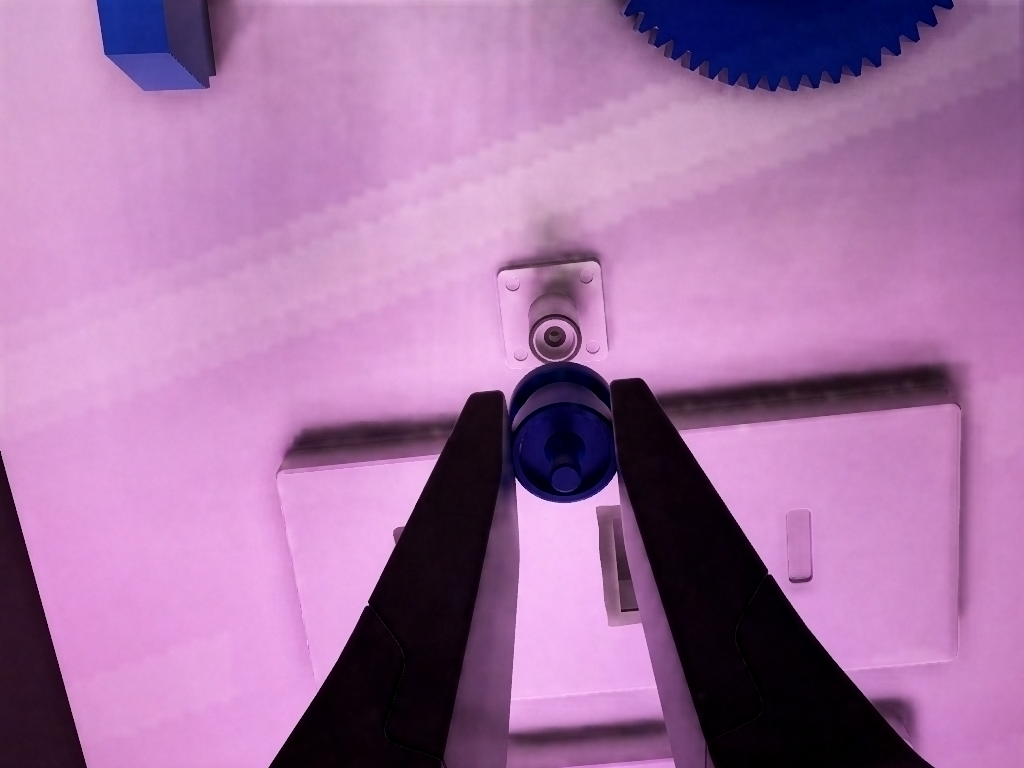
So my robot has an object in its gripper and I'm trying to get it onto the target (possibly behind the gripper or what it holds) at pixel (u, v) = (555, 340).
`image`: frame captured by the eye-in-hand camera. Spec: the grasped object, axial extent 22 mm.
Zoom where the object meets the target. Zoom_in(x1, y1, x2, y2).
zoom_in(410, 250, 640, 480)
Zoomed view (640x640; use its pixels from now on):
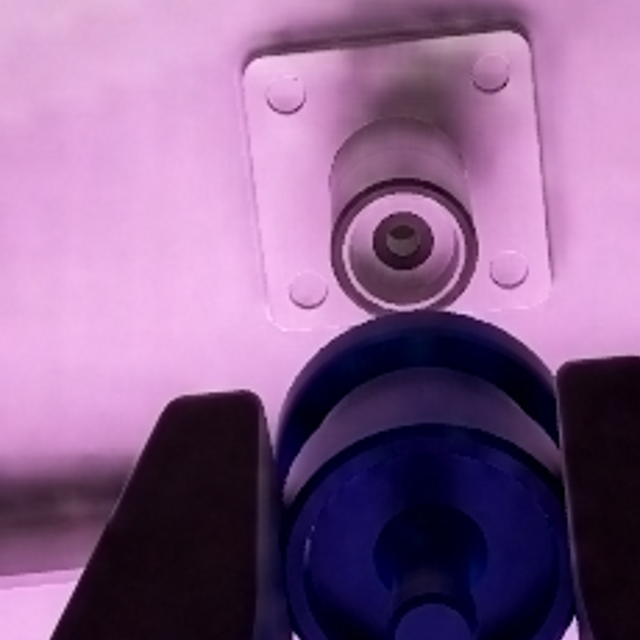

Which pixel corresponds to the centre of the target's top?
(404, 252)

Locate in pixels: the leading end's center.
(425, 446)

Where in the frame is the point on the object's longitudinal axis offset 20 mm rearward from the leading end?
(433, 616)

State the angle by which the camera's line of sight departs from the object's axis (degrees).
21 degrees

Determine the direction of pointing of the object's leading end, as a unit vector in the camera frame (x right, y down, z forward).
[0.02, -0.34, 0.94]

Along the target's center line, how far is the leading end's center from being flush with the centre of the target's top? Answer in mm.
27 mm

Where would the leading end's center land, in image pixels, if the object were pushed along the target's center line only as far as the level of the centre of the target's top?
(410, 287)

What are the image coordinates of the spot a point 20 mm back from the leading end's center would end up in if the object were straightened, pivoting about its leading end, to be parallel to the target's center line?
(439, 605)

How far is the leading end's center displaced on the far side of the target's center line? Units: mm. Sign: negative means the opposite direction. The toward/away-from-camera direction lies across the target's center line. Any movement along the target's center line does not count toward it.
2

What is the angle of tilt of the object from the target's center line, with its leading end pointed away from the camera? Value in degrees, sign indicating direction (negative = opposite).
-1

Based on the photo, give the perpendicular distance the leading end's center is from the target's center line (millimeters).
2 mm
